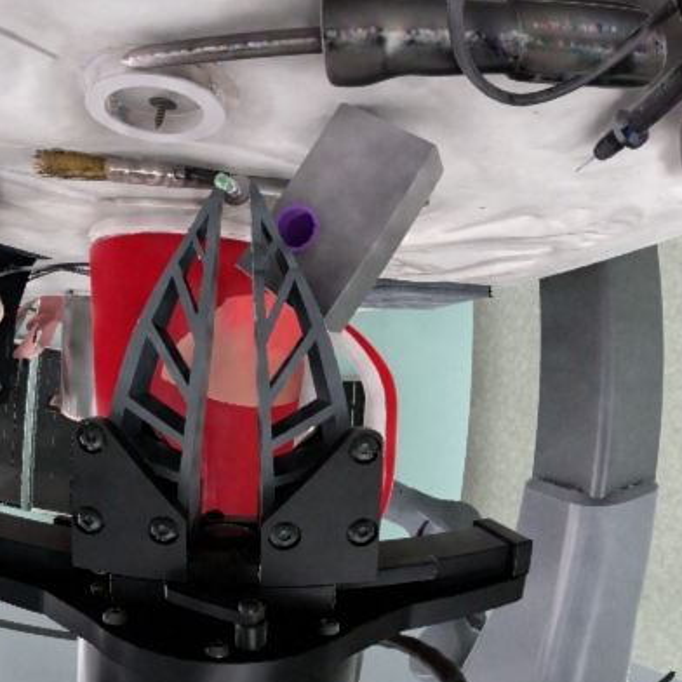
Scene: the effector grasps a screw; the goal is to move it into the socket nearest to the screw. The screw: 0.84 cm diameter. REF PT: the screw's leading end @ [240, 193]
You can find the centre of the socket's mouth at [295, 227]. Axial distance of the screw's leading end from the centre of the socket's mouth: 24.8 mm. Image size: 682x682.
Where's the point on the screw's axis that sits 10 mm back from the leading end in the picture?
[218, 178]
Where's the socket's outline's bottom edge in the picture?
[296, 247]
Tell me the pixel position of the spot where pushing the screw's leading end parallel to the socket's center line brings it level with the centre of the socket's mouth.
[281, 219]
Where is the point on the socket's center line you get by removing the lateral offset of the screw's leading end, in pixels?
[256, 202]
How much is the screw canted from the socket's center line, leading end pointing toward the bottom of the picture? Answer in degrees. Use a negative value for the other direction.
+2
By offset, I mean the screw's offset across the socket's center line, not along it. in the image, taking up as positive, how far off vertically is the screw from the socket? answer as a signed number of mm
+3.2 mm
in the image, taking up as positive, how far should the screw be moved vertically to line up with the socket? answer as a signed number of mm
-3.2 mm
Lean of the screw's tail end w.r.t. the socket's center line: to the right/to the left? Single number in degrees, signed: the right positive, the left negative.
-3
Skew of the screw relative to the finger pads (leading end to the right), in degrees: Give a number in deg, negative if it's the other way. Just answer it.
+31
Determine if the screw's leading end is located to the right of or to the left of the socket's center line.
Left
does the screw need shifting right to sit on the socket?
yes
